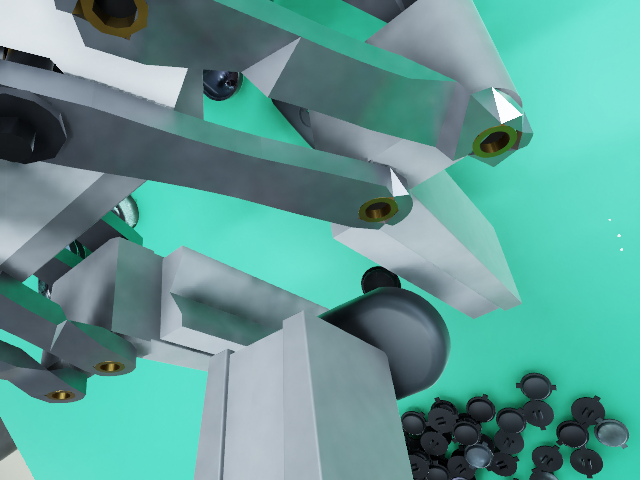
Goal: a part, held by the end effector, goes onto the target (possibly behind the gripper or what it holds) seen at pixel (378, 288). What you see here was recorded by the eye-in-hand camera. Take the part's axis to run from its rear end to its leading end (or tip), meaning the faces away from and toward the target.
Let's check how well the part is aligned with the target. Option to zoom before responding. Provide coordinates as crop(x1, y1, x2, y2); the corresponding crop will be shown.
crop(180, 160, 500, 480)
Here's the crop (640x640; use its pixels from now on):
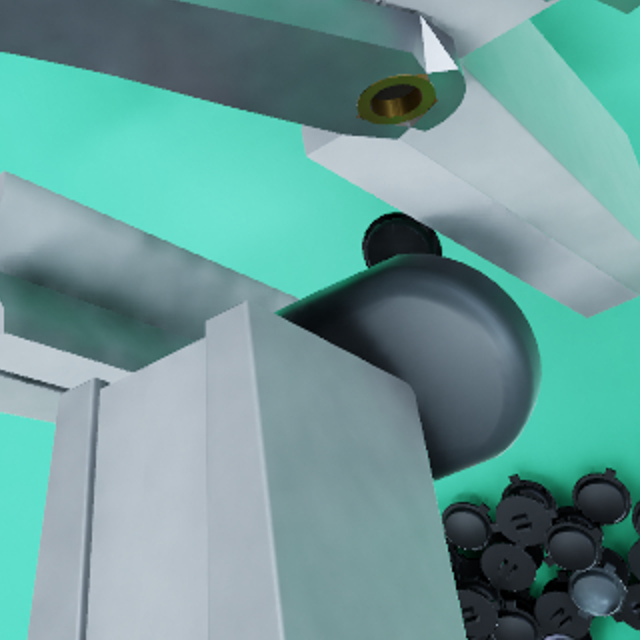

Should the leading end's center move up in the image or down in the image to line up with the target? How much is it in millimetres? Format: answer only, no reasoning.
2.2 mm down

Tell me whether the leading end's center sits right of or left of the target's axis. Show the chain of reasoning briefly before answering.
Leading end at (331, 398), target at (396, 256)
Gap along the axis ≈ 43.2 mm
Pushed straight on, it lands at (442, 248)
Its miss has a component of 45.6 px right
Scale that way ≈ 7.18 px/mm
Offset = 45.6 / 7.18 = 6.4 mm
=> right
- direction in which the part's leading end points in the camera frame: [0.42, -0.27, 0.87]
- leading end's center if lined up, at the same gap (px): (273, 405)
